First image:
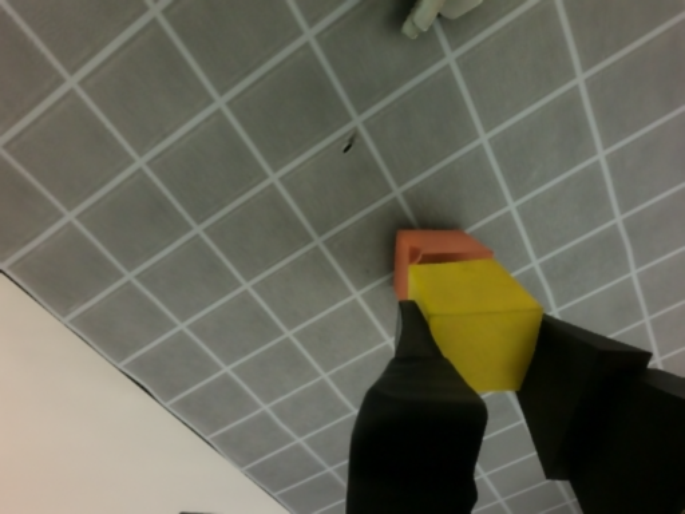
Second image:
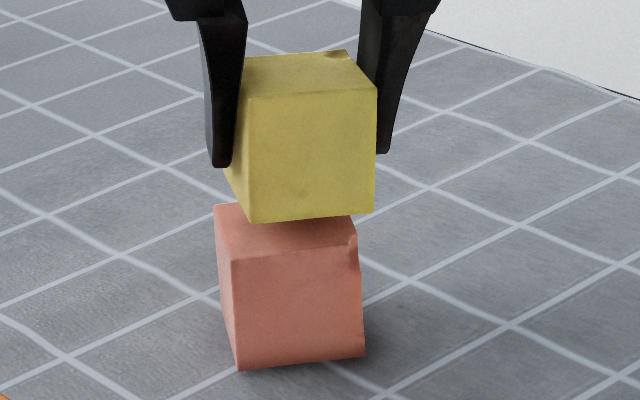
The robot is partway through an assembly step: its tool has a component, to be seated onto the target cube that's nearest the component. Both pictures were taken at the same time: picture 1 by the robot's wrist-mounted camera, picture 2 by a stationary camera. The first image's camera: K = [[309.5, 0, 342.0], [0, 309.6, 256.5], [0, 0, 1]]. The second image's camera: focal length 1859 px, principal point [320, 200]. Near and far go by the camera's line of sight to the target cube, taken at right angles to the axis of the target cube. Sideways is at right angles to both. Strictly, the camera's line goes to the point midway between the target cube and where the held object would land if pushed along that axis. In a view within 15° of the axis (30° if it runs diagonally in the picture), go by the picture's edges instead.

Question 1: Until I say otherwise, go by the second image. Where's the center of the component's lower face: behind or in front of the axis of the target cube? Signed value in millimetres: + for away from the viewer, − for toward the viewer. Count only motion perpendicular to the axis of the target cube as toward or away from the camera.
0.5
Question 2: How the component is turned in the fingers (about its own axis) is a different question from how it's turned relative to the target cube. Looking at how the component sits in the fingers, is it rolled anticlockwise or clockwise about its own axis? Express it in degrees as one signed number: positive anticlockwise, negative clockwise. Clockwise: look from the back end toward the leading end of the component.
6.0
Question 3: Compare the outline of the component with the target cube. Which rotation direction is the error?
Counterclockwise
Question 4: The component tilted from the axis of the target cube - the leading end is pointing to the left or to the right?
left
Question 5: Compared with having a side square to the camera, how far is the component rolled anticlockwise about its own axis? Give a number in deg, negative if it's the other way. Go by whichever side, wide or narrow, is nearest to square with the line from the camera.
14.3
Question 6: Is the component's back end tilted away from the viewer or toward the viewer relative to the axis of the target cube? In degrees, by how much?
away, 2.3°
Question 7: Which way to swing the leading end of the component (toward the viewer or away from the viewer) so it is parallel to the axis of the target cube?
away
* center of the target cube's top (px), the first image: [449, 289]
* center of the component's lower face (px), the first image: [448, 298]
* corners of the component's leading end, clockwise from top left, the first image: [407, 262], [494, 258], [484, 331], [406, 333]
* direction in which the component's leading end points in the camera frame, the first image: [0.04, -0.40, 0.91]
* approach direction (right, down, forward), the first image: [-0.05, -0.38, 0.93]
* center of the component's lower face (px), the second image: [297, 193]
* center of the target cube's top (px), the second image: [285, 221]
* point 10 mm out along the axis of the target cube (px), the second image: [283, 188]
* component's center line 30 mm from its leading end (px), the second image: [300, 88]
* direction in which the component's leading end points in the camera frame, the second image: [-0.03, 0.91, 0.40]
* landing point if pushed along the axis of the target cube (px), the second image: [299, 220]
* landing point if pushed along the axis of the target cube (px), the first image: [441, 289]
